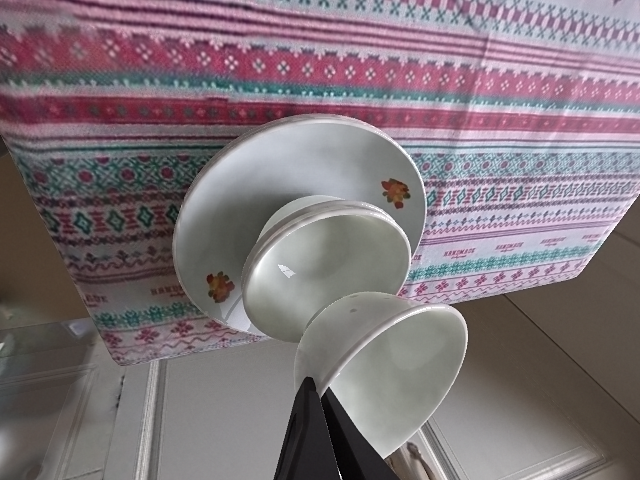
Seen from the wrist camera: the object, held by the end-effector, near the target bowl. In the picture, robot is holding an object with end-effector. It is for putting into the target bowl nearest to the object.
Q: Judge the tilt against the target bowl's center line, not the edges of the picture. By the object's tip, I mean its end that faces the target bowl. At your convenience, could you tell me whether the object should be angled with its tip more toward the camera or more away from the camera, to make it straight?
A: Toward
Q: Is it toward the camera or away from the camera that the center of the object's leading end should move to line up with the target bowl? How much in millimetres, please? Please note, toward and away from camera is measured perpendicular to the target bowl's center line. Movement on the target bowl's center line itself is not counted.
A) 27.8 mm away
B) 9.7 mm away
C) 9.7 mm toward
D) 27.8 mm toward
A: D
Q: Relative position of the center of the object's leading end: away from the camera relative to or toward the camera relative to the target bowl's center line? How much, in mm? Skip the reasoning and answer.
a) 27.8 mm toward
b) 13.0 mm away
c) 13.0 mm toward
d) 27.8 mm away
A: d
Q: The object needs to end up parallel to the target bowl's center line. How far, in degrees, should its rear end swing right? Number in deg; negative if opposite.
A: -15
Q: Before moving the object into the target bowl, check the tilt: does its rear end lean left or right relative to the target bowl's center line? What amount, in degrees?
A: right, 15°
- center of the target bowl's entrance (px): (332, 286)
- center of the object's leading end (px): (337, 331)
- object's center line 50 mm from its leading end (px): (389, 391)
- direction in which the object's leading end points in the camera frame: [-0.49, -0.39, 0.78]
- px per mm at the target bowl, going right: 1.6
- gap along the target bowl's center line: 11.3 mm
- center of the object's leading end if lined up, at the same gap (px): (339, 300)
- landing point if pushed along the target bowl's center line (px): (331, 317)
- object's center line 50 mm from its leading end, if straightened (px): (370, 407)
